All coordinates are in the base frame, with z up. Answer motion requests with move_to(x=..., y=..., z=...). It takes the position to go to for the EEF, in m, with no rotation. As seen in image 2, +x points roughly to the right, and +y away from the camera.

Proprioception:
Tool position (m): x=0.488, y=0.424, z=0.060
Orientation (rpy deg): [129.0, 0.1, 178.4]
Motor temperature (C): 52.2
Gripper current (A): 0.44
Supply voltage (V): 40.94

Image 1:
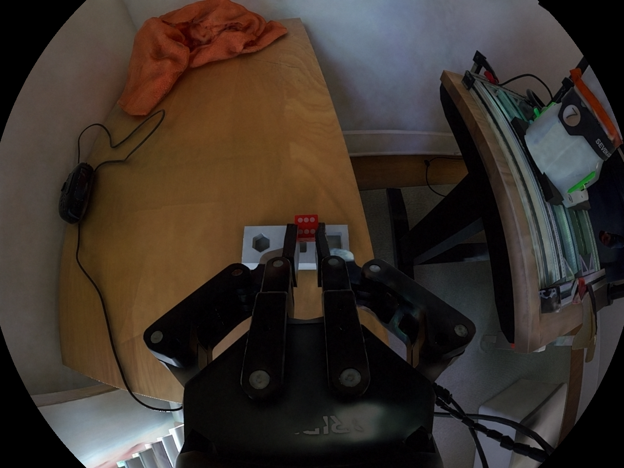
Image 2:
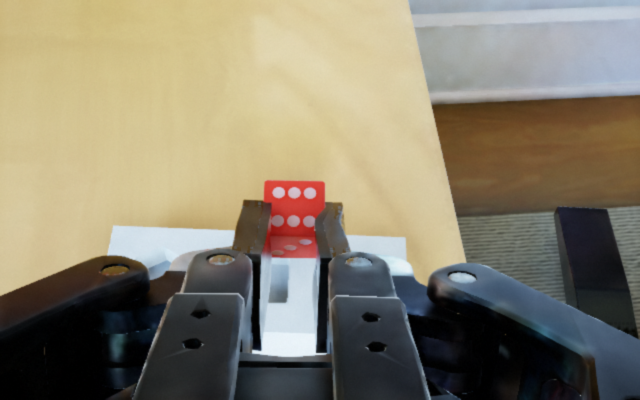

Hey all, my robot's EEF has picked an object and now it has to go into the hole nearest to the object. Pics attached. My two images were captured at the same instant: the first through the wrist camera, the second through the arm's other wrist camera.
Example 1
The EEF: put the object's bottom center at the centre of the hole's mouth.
move_to(x=0.478, y=0.425, z=0.033)
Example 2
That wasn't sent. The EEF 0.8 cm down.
move_to(x=0.488, y=0.424, z=0.052)
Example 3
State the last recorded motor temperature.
52.2 C
